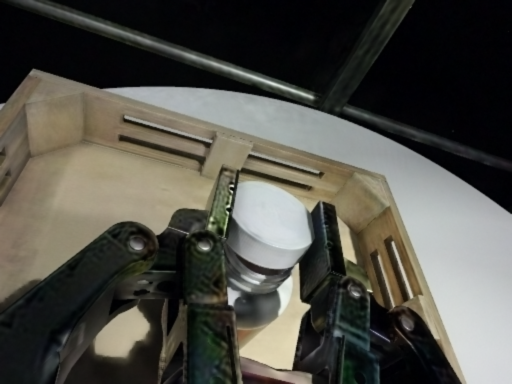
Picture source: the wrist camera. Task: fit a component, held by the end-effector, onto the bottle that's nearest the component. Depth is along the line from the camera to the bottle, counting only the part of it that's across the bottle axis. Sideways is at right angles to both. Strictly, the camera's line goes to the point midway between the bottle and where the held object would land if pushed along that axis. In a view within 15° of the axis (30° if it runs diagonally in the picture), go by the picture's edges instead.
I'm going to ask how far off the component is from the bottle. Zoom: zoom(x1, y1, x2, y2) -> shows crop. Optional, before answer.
zoom(140, 160, 320, 340)
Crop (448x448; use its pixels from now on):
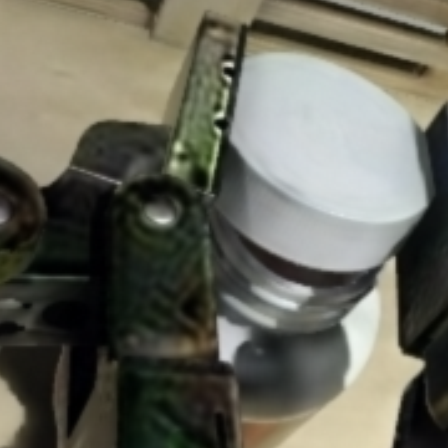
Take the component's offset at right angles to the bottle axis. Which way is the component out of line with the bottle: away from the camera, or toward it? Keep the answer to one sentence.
It is out of line toward the camera.
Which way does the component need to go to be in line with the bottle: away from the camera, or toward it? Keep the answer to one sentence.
It needs to go away from the camera.
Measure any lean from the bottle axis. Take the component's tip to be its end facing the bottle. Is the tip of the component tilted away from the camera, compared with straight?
No
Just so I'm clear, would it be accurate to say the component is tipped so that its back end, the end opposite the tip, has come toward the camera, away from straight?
No
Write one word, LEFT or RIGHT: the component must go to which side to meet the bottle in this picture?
RIGHT
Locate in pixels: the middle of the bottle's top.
(306, 207)
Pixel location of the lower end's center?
(302, 177)
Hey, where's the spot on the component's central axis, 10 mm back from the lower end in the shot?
(326, 135)
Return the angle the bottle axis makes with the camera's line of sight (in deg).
40°
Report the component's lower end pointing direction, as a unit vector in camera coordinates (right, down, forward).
[-0.38, 0.76, 0.54]
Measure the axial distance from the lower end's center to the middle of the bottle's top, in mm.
11.1 mm
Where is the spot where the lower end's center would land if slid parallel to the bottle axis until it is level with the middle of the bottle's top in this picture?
(278, 211)
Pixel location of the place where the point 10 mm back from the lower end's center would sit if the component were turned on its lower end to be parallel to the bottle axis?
(327, 144)
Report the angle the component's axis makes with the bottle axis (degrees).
12°
